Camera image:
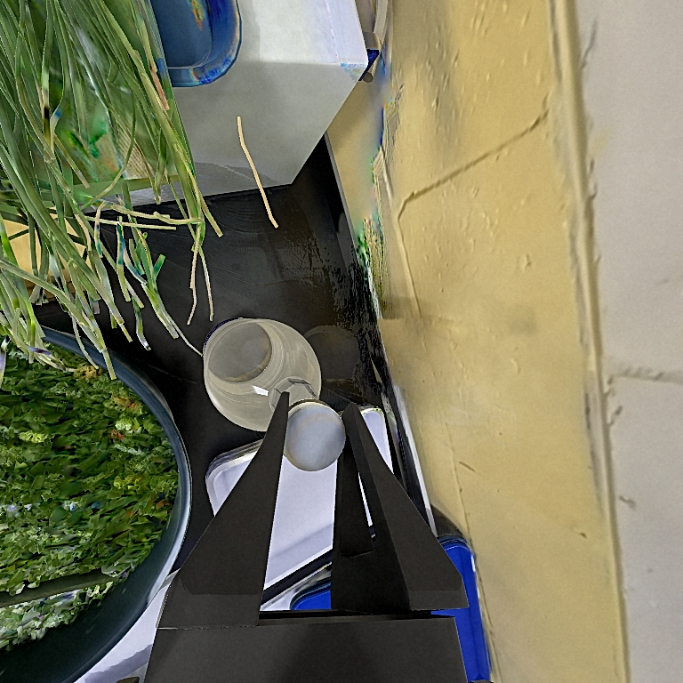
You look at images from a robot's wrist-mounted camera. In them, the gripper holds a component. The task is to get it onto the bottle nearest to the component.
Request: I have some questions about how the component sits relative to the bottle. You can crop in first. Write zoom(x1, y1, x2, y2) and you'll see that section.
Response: zoom(210, 340, 350, 480)
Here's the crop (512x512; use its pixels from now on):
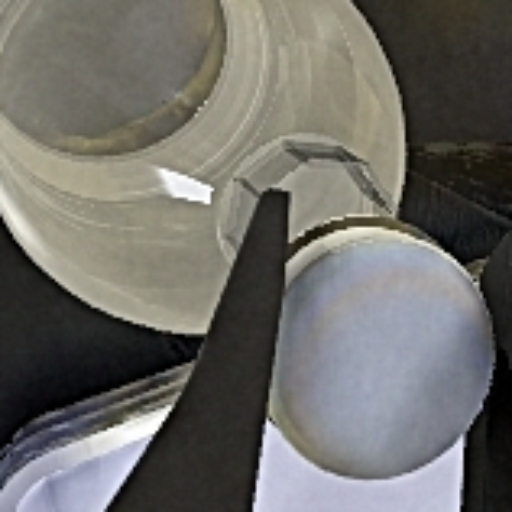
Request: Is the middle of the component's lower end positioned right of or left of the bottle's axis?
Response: Left
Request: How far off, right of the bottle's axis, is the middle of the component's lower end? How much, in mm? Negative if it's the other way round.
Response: -1.0
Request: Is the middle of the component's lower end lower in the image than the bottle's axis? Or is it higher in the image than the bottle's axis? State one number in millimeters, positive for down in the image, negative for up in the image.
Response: 8.6
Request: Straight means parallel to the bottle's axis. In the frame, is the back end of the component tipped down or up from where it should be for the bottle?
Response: up
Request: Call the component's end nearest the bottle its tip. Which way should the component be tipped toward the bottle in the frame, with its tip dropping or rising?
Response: rising
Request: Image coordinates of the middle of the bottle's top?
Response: (325, 235)
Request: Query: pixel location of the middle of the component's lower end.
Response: (360, 332)
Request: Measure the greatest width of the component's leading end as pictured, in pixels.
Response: 245
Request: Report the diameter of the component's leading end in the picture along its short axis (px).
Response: 225
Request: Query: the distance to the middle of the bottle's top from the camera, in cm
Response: 16.4 cm
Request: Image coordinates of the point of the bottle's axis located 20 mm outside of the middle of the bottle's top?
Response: (370, 276)
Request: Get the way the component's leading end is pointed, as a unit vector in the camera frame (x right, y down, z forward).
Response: [-0.27, 0.14, 0.95]
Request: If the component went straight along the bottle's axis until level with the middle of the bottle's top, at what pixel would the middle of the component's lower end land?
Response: (319, 289)
